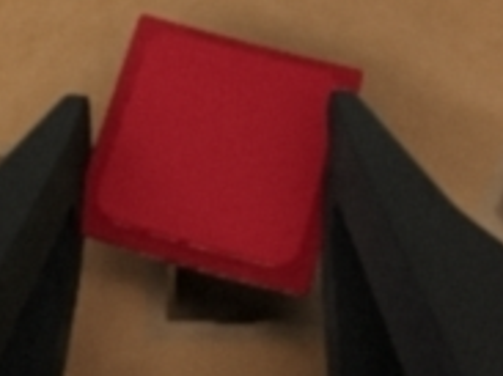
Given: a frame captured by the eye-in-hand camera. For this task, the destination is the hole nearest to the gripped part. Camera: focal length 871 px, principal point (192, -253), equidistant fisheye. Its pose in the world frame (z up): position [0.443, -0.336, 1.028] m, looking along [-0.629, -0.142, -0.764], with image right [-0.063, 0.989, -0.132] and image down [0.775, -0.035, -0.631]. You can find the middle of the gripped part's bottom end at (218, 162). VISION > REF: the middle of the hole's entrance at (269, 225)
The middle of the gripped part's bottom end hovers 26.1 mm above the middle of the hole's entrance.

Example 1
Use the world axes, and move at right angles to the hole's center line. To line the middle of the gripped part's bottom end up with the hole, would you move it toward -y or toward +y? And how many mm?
+y, 6.0 mm

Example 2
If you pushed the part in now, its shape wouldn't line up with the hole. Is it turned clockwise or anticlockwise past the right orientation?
It's turned clockwise past it.

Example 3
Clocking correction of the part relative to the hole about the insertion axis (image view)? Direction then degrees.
CCW 15 deg

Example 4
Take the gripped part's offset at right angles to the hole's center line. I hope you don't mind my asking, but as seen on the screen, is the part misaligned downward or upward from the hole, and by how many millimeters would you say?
Upward, 6.0 mm

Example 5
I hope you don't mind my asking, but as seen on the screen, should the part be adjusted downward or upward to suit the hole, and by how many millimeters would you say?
Downward, 6.0 mm

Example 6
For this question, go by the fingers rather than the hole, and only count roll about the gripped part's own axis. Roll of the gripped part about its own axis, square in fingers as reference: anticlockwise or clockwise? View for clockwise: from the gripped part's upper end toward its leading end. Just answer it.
clockwise

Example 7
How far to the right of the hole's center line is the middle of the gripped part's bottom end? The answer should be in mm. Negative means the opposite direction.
-5.6

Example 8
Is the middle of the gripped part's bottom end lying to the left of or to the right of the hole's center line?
left

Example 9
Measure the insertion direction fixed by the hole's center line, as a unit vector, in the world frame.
[0.00, 0.00, -1.00]

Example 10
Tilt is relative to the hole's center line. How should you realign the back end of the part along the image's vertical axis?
Tilt it up

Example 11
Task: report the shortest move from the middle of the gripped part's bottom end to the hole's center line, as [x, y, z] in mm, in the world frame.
[5.6, 6.0, 0.0]

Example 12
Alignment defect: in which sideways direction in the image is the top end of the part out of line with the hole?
Right

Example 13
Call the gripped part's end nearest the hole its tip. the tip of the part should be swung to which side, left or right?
right

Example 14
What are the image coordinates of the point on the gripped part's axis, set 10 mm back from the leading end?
(220, 150)

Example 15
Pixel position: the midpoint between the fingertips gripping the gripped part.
(206, 126)

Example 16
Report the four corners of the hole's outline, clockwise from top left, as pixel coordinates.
(172, 134), (366, 127), (373, 318), (165, 321)

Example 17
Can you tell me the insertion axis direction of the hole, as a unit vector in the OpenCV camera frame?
[0.13, 0.63, 0.76]

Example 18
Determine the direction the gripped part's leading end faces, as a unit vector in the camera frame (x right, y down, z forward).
[0.00, 0.59, 0.81]

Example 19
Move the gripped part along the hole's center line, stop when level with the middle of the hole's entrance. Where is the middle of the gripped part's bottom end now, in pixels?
(234, 193)

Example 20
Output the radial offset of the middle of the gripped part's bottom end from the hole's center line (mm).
8.2 mm
